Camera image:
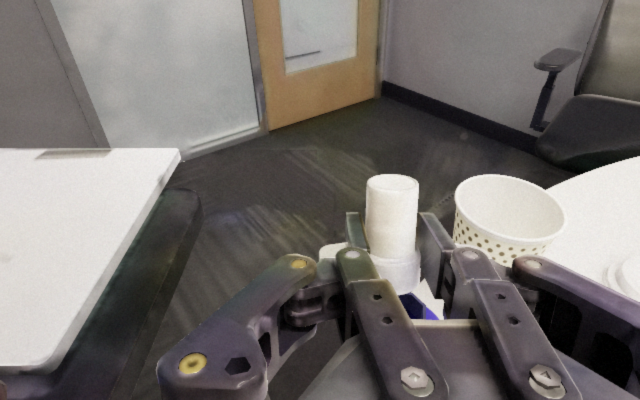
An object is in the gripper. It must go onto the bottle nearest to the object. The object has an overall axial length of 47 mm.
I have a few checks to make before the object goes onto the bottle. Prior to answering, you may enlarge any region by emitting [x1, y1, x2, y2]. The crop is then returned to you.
[290, 190, 500, 400]
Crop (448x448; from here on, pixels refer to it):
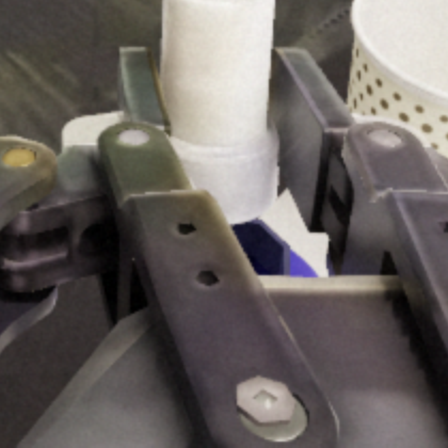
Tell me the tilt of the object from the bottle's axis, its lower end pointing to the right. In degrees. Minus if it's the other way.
3
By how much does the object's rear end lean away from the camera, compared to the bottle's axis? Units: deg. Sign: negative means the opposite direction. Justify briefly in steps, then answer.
Lower end at [208, 185]
30 mm back along its center line: [215, 61]
If it were straight, that would be at [220, 81]
The difference has a component of 22.3 px further from the camera
At about 3.19 px/mm, that's 22.3 / 3.19 = 7.0 mm
Its rear end leans asin(7.0 / 30) = 13° that way, so its lower end points nearer to the camera
Answer: 13
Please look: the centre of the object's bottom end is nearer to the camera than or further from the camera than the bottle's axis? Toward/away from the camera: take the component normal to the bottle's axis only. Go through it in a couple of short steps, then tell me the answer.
Lower end at [208, 185], bottle at [240, 254]
Gap along the axis ≈ 15.9 mm
Pushed straight on, it lands at [203, 232]
Its miss has a component of 14.1 px further from the camera
Scale that way ≈ 3.54 px/mm
Offset = 14.1 / 3.54 = 4.0 mm
Answer: Further
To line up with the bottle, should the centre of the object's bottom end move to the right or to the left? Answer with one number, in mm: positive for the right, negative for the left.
8.7
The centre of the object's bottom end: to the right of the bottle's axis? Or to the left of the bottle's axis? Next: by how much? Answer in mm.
Left, 8.7 mm
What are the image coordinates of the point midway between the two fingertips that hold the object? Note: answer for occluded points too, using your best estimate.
[207, 87]
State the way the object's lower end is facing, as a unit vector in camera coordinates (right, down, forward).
[0.02, 0.92, 0.38]
